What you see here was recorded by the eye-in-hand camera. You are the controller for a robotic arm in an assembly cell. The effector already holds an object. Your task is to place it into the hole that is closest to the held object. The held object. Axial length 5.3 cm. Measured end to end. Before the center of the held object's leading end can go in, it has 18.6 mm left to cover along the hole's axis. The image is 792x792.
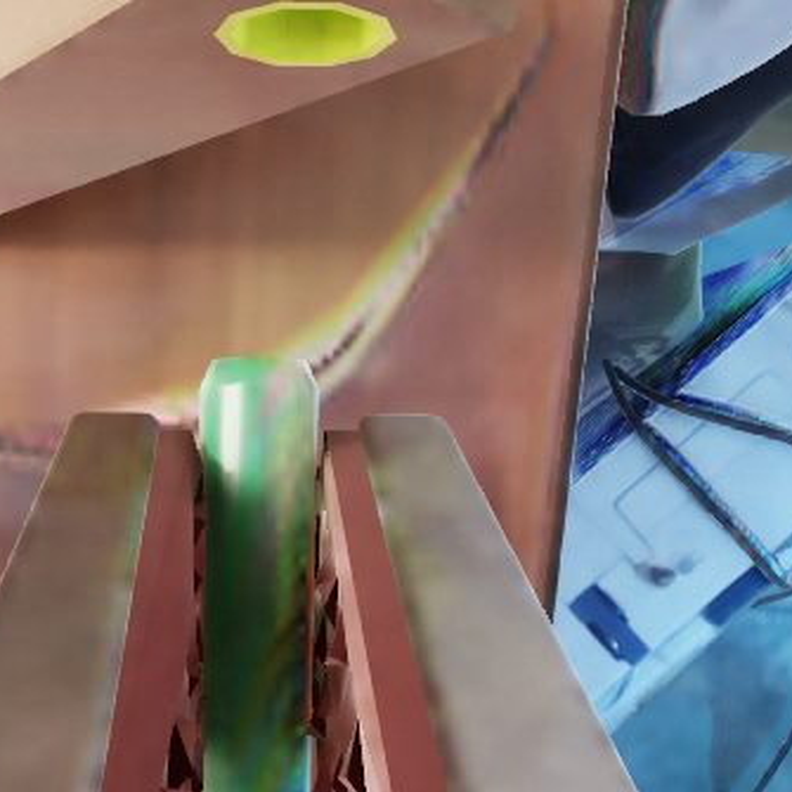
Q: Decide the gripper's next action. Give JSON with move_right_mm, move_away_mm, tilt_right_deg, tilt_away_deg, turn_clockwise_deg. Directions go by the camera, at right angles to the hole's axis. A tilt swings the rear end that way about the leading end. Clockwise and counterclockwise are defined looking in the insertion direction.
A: {"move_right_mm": 2.1, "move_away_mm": 2.2, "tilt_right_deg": -1, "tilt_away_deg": 0, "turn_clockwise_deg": 0}
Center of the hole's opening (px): [305, 36]
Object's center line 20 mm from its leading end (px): [255, 694]
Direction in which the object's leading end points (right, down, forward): [0.01, -0.99, -0.14]
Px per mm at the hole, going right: 17.3
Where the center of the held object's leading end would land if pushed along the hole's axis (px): [269, 21]
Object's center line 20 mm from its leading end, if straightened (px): [249, 694]
